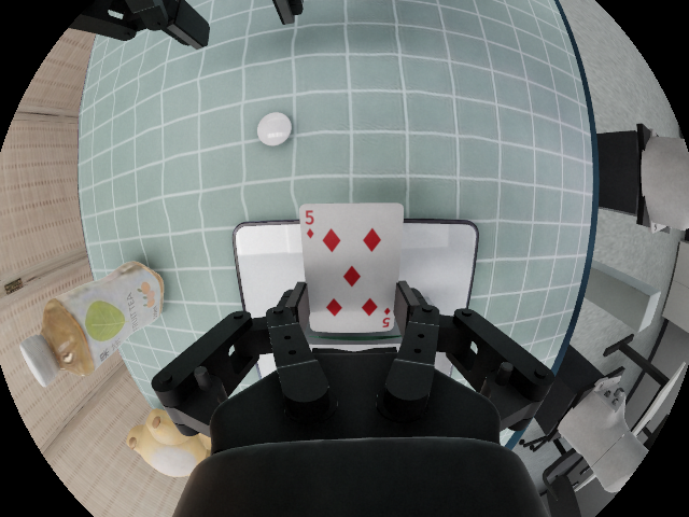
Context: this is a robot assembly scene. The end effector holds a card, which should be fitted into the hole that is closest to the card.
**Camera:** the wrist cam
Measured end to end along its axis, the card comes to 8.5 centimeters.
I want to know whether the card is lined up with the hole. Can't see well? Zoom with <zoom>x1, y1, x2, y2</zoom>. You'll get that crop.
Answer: <zoom>250, 170, 440, 360</zoom>
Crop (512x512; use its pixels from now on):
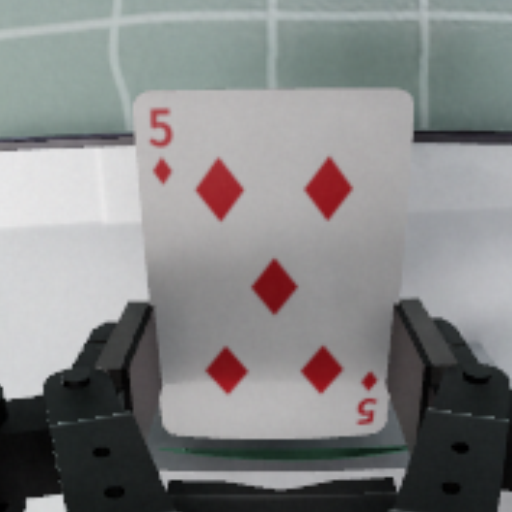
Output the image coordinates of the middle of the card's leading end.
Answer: (274, 436)
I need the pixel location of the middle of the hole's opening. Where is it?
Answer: (300, 454)
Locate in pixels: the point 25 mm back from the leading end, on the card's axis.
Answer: (274, 353)
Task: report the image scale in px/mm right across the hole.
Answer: 4.0
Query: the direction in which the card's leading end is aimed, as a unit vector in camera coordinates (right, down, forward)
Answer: [0.01, 0.91, 0.40]
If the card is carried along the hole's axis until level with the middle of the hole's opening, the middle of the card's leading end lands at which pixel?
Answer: (274, 450)
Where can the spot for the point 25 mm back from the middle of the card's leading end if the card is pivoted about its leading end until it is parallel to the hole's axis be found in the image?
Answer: (274, 346)
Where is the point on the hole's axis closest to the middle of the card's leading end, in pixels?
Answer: (301, 441)
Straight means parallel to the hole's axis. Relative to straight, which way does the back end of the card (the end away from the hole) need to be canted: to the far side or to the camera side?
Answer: Far side
